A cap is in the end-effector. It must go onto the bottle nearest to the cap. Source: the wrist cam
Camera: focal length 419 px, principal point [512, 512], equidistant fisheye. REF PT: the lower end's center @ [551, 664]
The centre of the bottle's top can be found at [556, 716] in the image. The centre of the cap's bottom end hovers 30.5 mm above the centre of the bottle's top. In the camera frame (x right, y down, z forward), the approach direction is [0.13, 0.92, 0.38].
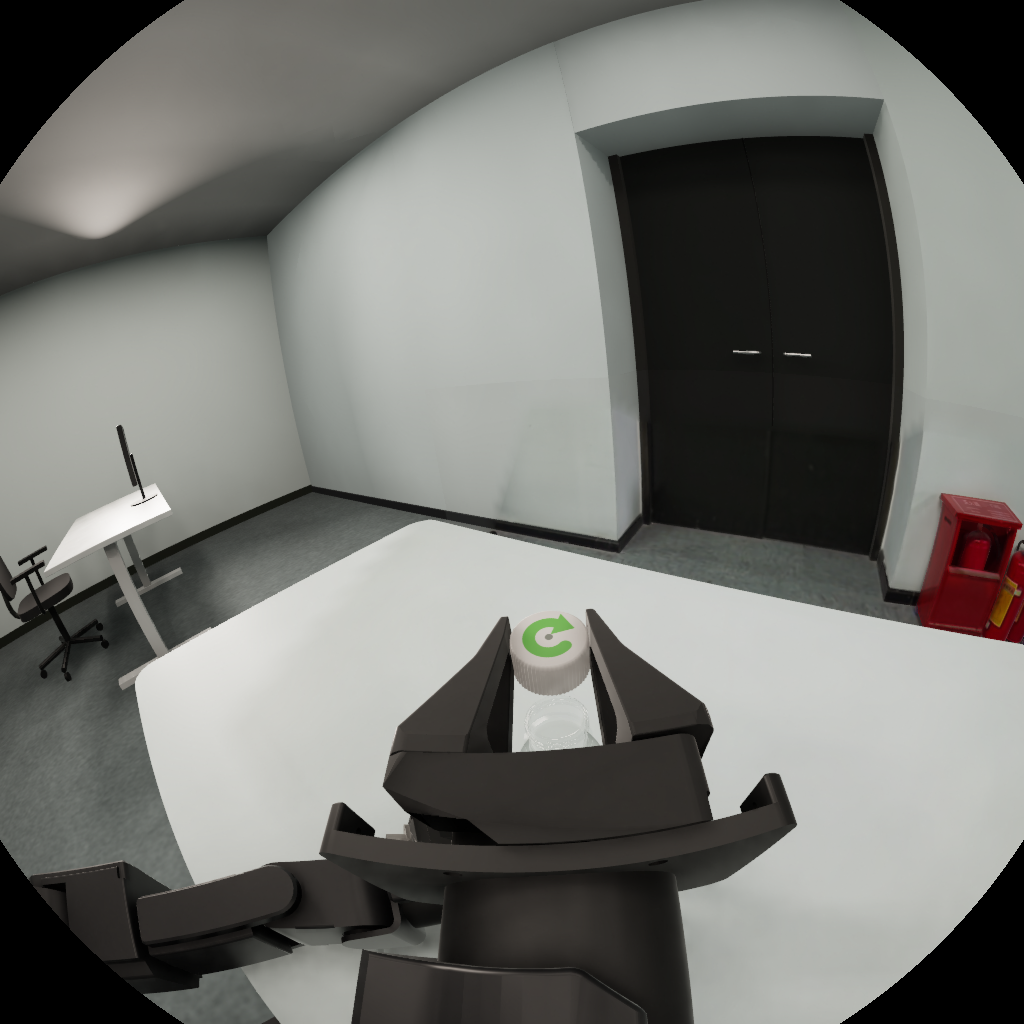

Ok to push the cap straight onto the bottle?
Not yet. Tilt the cap's top 8° farther from the camera, pivoting on its lower end. Shift the cap 2.7 mm closer to the camera. Then slide it straight on.

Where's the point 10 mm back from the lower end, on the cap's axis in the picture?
[550, 648]

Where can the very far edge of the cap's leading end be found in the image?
[548, 636]

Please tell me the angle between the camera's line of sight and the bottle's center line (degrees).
40

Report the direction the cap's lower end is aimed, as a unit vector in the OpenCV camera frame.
[0.12, 0.86, 0.50]
